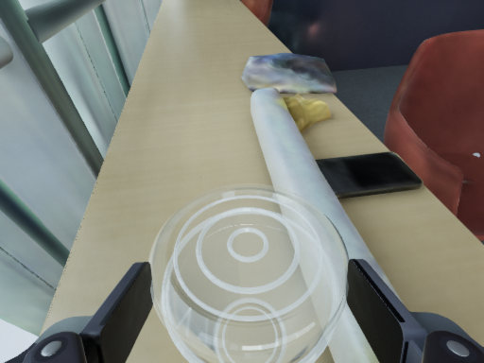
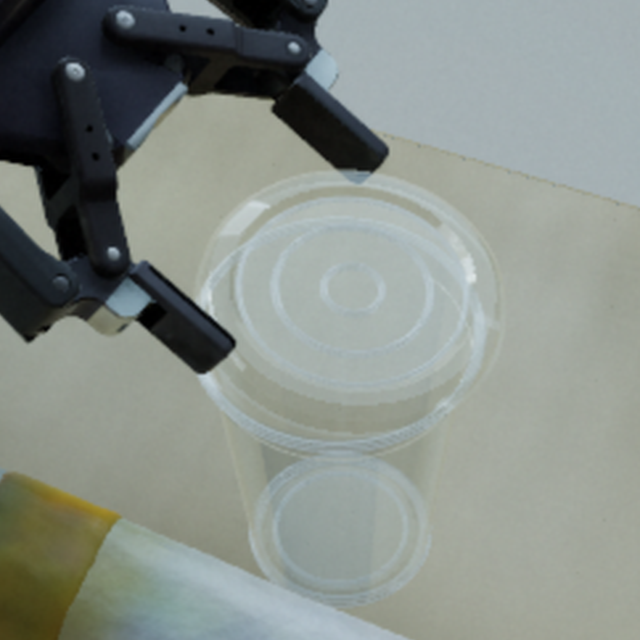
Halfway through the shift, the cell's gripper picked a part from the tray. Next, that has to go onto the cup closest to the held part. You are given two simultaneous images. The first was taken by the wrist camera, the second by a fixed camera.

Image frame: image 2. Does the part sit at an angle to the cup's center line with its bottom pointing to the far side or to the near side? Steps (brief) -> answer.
Bottom at (350, 304)
10 mm back along its center line: (353, 286)
If it were straight, that would be at (350, 284)
The difference has a component of 1.5 px to the near side
At about 2.54 px/mm, that's 1.5 / 2.54 = 0.6 mm
Its tail end leans asin(0.6 / 10) = 3° that way, so its bottom points to the far side
Answer: far side
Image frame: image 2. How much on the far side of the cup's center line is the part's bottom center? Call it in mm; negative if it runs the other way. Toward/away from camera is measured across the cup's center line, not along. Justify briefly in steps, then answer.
Image 2: bottom at (350, 304), cup at (337, 327)
Image 1: bottom at (248, 253), cup at (249, 274)
Let g be the gap along the axis, d the offset away from image 2's camera, and s the offset to the right in image 2
s ≈ 4.2 mm
In image 2 it looks 6.9 mm out along the axis: 0.61 g + 0.79 d = 6.9
In image 1 it looks 9.9 mm out along the axis: 0.43 g - 0.5 d + 0.76 s = 9.9
Solving: g = 13.6 mm, d = -1.7 mm
Answer: -1.7
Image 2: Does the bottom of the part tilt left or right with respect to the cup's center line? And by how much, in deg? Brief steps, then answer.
Bottom at (350, 304)
10 mm back along its center line: (353, 286)
If it were straight, that would be at (350, 284)
The difference has a component of 3.0 px right
At about 3.26 px/mm, that's 3.0 / 3.26 = 0.9 mm
Its tail end leans asin(0.9 / 10) = 5° that way, so its bottom points left
Answer: 5° left
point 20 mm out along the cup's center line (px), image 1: (249, 255)
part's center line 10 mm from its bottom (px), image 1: (247, 241)
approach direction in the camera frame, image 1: [0.02, 0.72, 0.70]
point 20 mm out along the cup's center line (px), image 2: (337, 287)
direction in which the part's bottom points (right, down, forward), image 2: [-0.11, 0.58, 0.80]
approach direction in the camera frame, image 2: [-0.02, 0.63, 0.77]
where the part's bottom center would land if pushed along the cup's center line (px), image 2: (350, 331)
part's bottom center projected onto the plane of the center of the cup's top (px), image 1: (248, 266)
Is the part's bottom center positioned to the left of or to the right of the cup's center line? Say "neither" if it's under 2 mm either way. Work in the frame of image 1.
neither
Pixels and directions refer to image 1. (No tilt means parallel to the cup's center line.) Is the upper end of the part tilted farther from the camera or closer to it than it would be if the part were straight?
farther
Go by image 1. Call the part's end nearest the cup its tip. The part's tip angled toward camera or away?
toward
